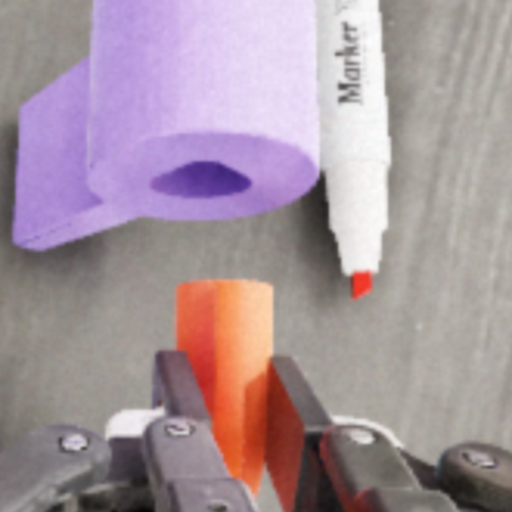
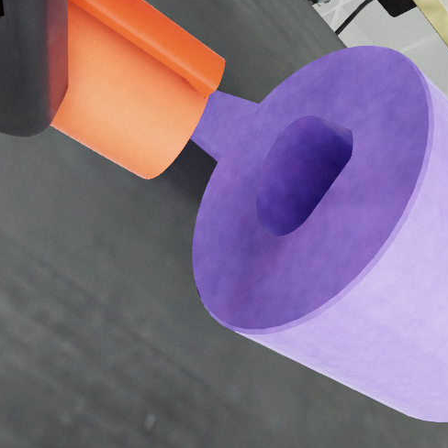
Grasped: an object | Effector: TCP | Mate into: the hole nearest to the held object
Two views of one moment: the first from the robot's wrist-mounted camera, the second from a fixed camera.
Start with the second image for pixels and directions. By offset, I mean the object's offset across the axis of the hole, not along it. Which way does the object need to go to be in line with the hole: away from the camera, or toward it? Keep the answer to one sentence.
It needs to go away from the camera.
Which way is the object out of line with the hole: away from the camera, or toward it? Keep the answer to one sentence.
It is out of line toward the camera.
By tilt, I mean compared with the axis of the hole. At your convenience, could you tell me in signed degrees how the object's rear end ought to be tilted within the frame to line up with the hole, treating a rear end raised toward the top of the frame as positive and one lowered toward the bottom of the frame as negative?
+2°
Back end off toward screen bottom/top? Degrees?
Toward screen bottom, 2°
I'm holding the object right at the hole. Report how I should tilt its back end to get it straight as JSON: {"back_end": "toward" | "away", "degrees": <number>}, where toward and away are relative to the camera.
{"back_end": "toward", "degrees": 3}
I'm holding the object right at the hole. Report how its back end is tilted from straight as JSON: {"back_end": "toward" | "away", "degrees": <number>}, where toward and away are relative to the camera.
{"back_end": "away", "degrees": 3}
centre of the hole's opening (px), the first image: [200, 182]
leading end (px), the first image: [224, 286]
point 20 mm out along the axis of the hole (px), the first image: [200, 261]
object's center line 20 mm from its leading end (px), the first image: [223, 370]
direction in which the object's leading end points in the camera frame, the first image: [0.04, -0.99, 0.14]
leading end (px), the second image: [181, 111]
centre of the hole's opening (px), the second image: [297, 169]
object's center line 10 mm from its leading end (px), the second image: [124, 75]
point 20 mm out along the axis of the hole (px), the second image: [215, 109]
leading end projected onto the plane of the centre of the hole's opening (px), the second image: [298, 194]
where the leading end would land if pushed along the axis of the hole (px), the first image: [224, 181]
